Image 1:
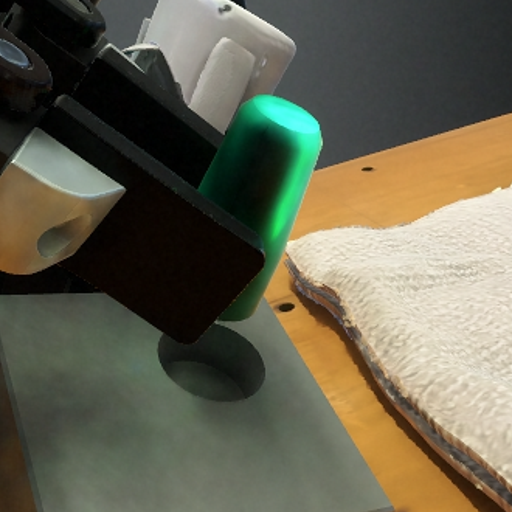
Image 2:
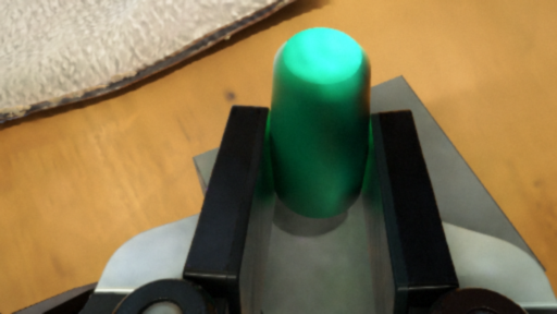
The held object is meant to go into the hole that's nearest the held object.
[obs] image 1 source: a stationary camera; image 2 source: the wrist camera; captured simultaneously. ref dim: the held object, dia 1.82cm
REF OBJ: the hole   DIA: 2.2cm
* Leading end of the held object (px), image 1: (211, 287)
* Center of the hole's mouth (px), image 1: (212, 359)
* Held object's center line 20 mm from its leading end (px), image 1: (254, 194)
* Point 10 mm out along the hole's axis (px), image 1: (227, 321)
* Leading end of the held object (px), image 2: (317, 178)
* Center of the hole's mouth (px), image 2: (306, 192)
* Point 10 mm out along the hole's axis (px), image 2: (309, 172)
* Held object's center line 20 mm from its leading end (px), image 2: (324, 114)
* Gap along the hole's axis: 17.3 mm
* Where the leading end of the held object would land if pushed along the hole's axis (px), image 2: (311, 212)
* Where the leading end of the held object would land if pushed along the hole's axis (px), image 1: (187, 356)

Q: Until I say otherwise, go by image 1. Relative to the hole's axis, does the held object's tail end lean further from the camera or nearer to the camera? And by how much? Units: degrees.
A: 1 deg further

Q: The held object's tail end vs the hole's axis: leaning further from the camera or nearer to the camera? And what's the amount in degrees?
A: 1 deg further

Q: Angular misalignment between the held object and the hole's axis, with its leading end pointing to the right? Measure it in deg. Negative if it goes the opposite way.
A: -4

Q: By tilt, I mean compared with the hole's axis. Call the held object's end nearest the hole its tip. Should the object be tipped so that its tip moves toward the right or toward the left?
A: Its tip should move toward the right.

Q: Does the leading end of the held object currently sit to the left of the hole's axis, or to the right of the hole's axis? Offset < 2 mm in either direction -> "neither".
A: Left

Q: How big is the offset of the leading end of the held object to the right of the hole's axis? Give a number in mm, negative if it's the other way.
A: -4.7

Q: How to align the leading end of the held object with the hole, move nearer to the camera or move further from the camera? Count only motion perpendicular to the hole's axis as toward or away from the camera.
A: Further

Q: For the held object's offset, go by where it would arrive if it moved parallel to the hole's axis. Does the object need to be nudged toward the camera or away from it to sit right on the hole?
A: Away from it

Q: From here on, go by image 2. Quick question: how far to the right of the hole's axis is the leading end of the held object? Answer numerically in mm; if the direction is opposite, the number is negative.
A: 1.7

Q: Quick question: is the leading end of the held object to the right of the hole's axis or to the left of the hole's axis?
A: Right
